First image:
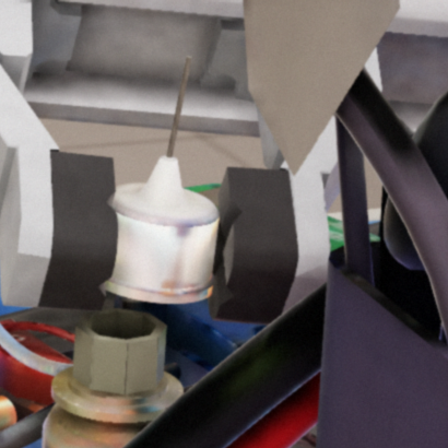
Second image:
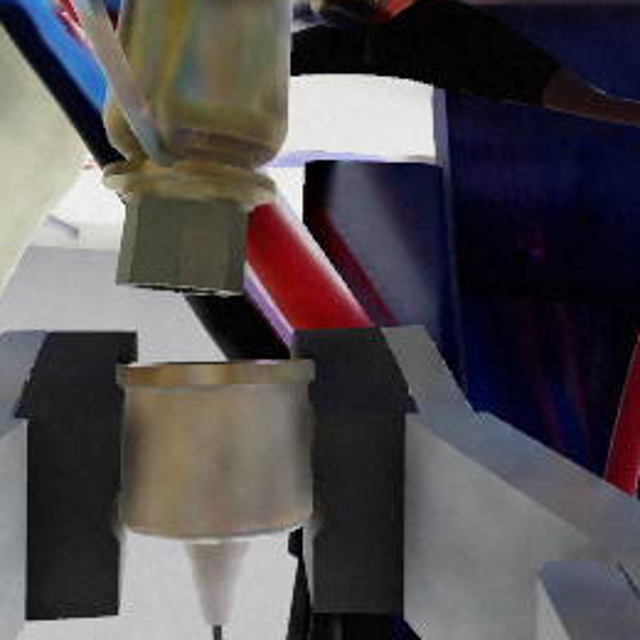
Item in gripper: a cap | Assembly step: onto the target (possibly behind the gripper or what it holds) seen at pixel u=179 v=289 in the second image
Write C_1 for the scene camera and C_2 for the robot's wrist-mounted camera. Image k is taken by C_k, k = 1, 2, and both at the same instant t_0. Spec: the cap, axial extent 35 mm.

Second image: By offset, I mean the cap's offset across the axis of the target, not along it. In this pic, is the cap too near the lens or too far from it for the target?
Too near
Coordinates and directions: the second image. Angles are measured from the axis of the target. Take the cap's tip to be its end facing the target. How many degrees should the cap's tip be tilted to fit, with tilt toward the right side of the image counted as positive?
5°
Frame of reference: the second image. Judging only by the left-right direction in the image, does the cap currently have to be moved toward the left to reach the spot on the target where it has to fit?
Yes
